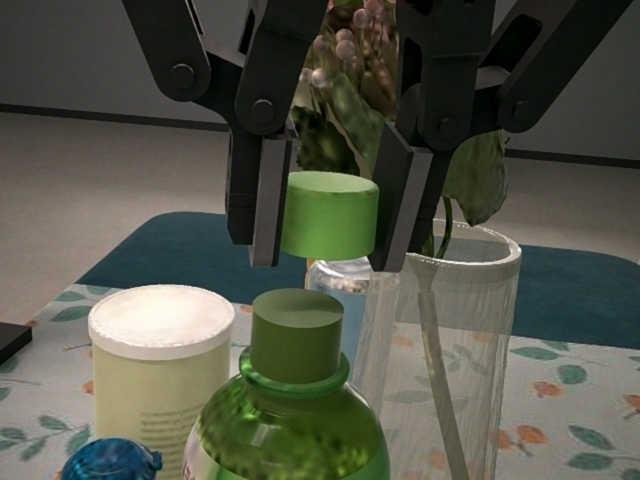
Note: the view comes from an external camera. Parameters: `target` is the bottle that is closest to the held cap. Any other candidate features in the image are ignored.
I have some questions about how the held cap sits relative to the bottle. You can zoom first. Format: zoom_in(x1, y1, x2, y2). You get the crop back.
zoom_in(190, 90, 460, 360)
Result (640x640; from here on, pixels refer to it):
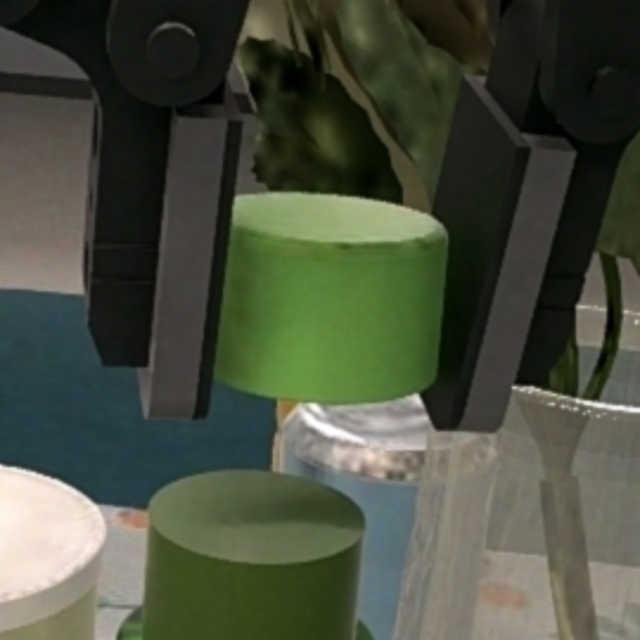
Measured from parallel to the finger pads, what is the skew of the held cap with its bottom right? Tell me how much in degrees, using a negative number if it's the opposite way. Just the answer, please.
2
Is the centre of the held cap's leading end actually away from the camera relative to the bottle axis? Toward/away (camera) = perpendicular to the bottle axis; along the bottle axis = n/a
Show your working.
Bottom at (314, 363), bottle at (257, 513)
Gap along the axis ≈ 17.4 mm
Pushed straight on, it lands at (303, 497)
Its miss has a component of 19.6 px away from the camera
Scale that way ≈ 3.45 px/mm
Offset = 19.6 / 3.45 = 5.7 mm
So: Yes
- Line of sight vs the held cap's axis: 72°
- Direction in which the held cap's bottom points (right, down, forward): [-0.07, 0.95, 0.30]
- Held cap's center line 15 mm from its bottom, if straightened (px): (324, 242)
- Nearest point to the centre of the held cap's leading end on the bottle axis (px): (267, 376)
